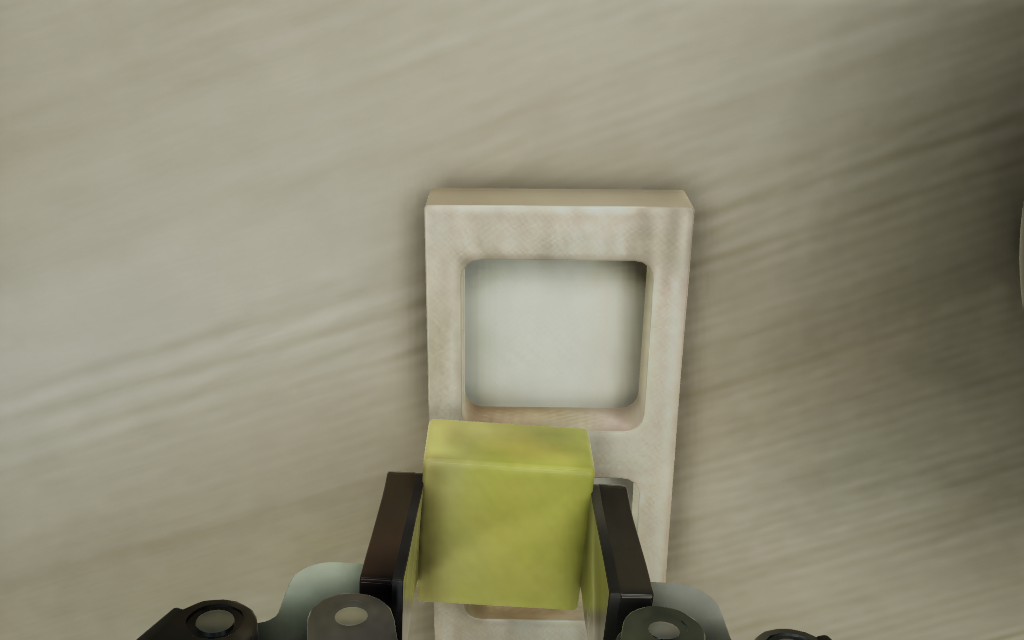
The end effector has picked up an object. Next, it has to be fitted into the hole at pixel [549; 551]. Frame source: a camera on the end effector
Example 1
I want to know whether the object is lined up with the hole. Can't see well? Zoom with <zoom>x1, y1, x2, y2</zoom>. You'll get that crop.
<zoom>210, 30, 820, 640</zoom>
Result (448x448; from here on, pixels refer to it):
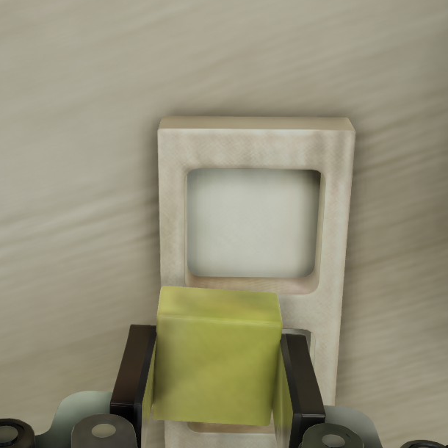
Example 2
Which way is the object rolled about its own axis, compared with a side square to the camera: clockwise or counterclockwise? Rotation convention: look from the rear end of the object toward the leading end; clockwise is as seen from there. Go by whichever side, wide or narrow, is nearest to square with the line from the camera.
Clockwise
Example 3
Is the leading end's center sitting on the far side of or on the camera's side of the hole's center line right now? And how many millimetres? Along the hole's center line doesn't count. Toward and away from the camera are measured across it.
26.1 mm to the camera's side
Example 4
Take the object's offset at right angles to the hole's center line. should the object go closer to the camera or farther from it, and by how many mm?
farther from the camera, 26.1 mm
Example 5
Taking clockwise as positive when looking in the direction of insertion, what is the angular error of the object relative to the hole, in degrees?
4°
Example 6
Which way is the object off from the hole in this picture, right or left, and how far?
Left, 9.9 mm
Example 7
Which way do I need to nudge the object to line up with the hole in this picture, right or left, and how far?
Right, 9.9 mm
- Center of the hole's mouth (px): [249, 382]
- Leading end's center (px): [215, 338]
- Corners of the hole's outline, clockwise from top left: [184, 327], [317, 329], [310, 434], [186, 433]
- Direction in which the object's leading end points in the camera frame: [-0.01, -0.38, 0.93]
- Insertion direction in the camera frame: [0.01, -0.37, 0.93]
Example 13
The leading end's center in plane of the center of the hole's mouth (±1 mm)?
No
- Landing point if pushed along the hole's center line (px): [216, 309]
